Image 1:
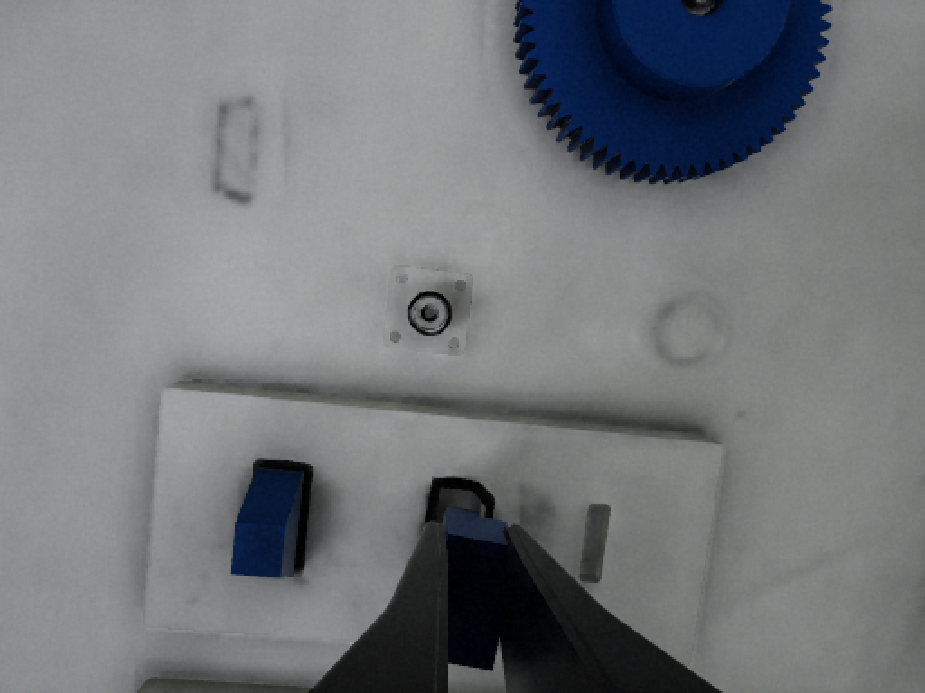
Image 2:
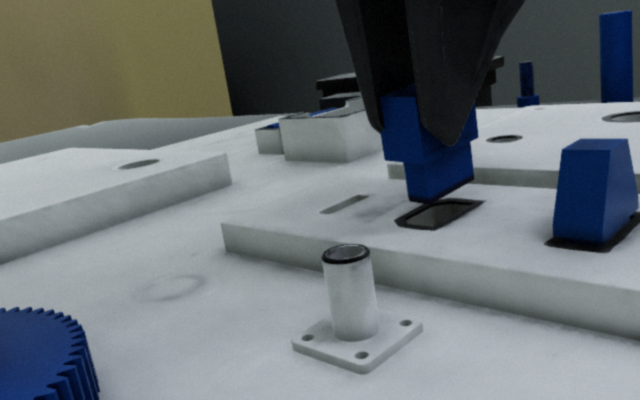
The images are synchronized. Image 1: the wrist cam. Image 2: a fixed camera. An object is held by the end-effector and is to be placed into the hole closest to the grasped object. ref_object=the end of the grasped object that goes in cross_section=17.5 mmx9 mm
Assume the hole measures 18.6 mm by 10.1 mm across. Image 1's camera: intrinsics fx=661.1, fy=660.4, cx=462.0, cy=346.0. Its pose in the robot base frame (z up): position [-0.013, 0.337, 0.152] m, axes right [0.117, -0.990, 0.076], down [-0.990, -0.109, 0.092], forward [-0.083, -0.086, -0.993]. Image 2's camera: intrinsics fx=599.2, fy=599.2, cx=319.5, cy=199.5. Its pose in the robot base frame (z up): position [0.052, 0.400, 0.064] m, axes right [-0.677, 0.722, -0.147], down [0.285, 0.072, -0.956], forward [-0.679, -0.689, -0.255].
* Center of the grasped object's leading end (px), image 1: [460, 552]
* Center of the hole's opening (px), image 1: [459, 533]
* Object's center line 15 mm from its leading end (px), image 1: [466, 580]
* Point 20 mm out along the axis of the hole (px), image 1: [467, 575]
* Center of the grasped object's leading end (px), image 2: [437, 189]
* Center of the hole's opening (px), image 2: [436, 212]
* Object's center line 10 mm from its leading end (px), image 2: [432, 149]
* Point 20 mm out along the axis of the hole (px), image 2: [427, 129]
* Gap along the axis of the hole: 5 mm
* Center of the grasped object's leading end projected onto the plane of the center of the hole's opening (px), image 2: [439, 210]
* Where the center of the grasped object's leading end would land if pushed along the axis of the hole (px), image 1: [459, 542]
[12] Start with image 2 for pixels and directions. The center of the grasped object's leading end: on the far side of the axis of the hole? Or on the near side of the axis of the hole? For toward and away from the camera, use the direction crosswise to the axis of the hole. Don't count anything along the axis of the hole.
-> Far side
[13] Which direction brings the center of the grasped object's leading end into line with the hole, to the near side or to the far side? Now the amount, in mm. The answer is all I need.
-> 2 mm to the near side
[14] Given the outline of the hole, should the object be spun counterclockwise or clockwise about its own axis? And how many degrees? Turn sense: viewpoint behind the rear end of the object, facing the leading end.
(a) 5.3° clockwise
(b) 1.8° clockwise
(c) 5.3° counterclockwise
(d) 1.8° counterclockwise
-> c
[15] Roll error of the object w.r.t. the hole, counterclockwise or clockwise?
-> Clockwise
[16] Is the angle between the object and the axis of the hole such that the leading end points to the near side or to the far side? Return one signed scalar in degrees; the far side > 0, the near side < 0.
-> 4.1
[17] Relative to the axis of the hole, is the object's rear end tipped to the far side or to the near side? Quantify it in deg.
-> 4.1° to the near side
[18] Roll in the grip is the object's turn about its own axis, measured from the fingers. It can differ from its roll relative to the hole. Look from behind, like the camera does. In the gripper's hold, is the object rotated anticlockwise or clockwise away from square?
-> It's rotated clockwise by 8.1 degrees.
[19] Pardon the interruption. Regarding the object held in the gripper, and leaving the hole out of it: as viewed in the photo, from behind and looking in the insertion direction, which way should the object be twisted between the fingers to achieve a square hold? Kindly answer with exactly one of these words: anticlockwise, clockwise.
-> anticlockwise
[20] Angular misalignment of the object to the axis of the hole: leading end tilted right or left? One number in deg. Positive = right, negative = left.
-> 1.5
